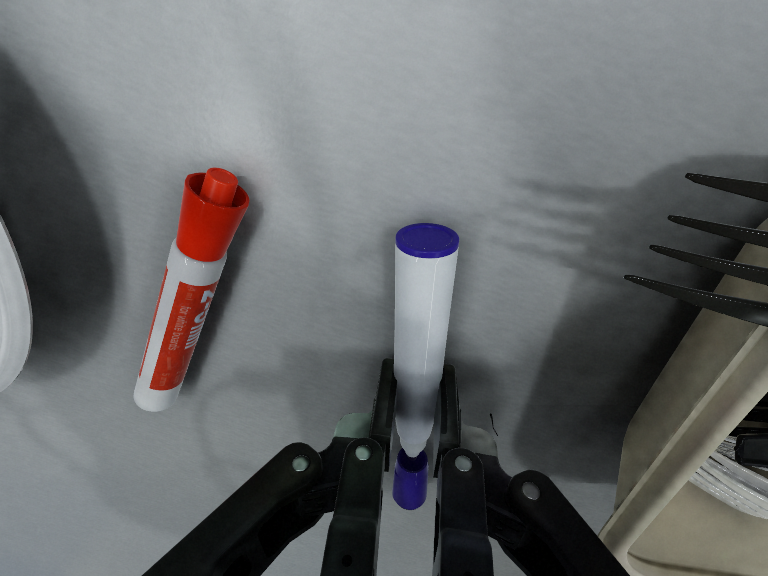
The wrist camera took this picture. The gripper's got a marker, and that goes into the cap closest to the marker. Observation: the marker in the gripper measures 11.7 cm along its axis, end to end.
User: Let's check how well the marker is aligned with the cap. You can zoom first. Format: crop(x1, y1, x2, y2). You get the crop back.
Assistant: crop(370, 400, 470, 500)
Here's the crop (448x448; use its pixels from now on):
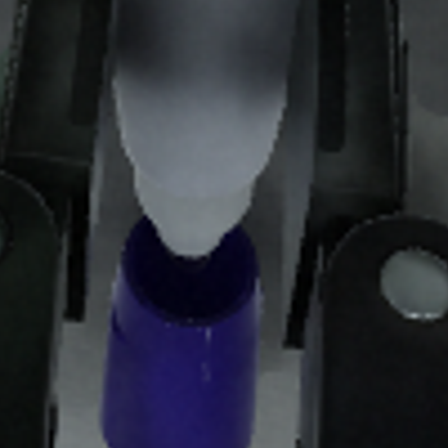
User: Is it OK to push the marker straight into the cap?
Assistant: Yes. It's lined up and straight, so guide it straight in.
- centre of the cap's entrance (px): [190, 261]
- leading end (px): [191, 260]
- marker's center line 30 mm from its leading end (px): [204, 86]
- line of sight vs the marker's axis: 31 degrees
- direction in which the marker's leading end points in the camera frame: [0.00, 0.82, 0.58]
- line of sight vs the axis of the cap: 32 degrees
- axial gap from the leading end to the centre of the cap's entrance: 0.2 mm
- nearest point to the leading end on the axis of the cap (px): [190, 261]
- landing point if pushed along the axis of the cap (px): [191, 261]
